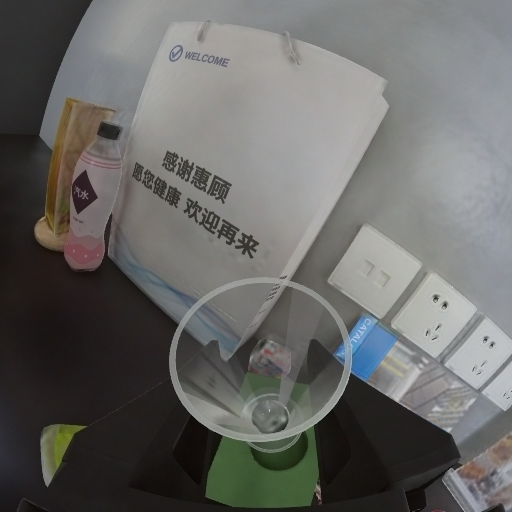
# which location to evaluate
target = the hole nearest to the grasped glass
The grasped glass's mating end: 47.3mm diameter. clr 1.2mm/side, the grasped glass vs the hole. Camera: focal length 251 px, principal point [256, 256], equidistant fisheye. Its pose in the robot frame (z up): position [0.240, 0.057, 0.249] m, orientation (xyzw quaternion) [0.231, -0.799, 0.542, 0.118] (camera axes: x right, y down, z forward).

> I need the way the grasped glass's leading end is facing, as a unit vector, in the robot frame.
[-0.38, -0.44, -0.82]
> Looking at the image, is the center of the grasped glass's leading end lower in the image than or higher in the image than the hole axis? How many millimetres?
12.5 mm higher
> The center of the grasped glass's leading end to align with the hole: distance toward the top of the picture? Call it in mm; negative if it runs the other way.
-12.5
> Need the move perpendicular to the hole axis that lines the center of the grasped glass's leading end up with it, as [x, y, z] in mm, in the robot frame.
[-8.5, 10.3, -0.4]
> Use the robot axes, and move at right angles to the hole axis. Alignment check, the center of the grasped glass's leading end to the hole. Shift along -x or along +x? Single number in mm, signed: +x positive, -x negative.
-8.5
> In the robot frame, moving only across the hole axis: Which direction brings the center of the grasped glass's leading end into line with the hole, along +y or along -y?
+y
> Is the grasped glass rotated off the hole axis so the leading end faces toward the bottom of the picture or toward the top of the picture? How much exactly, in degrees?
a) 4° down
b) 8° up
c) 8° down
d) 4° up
d
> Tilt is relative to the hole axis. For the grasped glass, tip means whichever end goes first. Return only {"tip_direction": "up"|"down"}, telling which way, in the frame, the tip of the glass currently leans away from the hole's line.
{"tip_direction": "up"}
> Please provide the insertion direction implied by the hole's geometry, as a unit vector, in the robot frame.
[-0.41, -0.37, -0.83]
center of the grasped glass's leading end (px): [271, 422]
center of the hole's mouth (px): [278, 443]
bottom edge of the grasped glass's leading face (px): [272, 452]
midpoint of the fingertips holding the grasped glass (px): [263, 350]
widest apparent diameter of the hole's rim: 60 px
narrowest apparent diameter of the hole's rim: 53 px
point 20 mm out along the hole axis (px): [278, 440]
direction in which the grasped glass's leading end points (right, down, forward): [0.08, 0.72, 0.69]
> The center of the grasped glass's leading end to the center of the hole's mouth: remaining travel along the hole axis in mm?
Unclear from nearly end-on: roughly 17 to 40 mm. A side view would settle it.
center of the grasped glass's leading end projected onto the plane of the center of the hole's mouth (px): [272, 430]
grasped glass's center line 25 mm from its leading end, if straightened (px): [270, 415]
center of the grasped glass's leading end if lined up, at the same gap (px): [278, 438]
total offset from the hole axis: 13.4 mm
